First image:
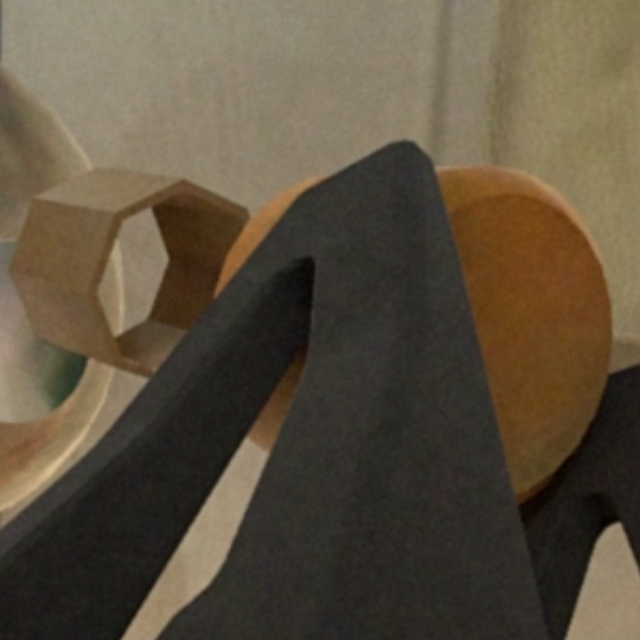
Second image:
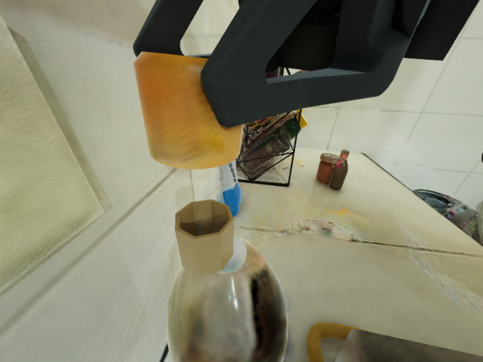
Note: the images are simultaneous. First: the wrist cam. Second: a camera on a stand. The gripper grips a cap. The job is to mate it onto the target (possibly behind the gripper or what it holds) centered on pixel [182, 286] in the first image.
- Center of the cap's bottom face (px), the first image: (340, 325)
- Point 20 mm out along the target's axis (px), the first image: (266, 307)
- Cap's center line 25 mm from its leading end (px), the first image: (486, 354)
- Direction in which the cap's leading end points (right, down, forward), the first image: [-0.49, -0.16, 0.85]
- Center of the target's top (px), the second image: (204, 216)
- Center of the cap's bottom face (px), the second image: (197, 147)
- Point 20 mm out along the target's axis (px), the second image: (201, 180)
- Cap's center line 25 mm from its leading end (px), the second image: (193, 71)
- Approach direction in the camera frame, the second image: [-0.03, 0.87, 0.49]
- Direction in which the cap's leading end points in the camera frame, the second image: [-0.09, 0.84, 0.54]
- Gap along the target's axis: 34.4 mm
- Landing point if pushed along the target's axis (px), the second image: (203, 216)
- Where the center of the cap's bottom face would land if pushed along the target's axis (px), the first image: (184, 284)
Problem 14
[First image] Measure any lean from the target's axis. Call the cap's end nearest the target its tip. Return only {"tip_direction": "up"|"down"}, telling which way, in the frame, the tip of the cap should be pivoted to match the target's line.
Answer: {"tip_direction": "up"}
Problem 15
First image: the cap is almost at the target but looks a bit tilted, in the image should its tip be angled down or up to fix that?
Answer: its tip should be angled up.
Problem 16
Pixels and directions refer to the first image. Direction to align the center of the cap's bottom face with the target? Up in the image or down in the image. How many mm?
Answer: Down, 0.2 mm
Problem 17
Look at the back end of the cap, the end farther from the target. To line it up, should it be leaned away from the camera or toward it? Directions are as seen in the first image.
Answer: Away
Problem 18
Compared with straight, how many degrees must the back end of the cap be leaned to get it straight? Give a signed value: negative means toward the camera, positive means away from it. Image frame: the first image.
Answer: +4°
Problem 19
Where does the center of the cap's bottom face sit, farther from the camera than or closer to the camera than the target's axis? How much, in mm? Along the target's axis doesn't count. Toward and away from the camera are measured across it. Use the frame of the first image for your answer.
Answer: Farther, 0.3 mm
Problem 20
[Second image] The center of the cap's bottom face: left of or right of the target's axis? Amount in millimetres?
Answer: Left, 0.3 mm
